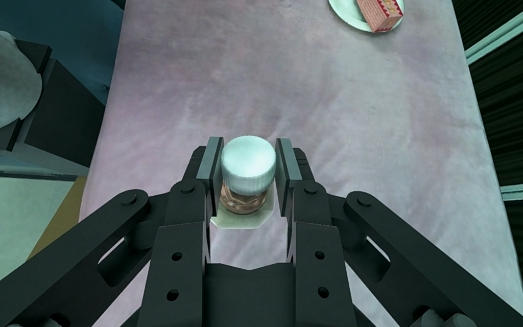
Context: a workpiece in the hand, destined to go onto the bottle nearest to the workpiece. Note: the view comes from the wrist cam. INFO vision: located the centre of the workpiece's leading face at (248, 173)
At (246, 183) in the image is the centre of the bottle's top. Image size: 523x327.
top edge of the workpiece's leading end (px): (249, 153)
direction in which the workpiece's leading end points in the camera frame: [-0.03, 0.62, 0.79]
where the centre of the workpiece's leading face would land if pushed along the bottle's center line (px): (246, 177)
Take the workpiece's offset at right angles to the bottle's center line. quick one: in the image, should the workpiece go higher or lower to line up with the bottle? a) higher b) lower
b
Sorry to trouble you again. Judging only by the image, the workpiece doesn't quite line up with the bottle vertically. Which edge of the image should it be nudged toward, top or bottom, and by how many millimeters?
Bottom, 3.4 mm
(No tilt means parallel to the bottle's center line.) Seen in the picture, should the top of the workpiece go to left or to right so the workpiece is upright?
right
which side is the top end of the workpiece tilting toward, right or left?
left
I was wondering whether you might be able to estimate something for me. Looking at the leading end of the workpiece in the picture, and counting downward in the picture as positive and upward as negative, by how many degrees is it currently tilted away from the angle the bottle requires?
+24.3°
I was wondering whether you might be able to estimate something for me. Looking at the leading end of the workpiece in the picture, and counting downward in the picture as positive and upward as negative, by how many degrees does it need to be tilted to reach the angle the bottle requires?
-24.3°
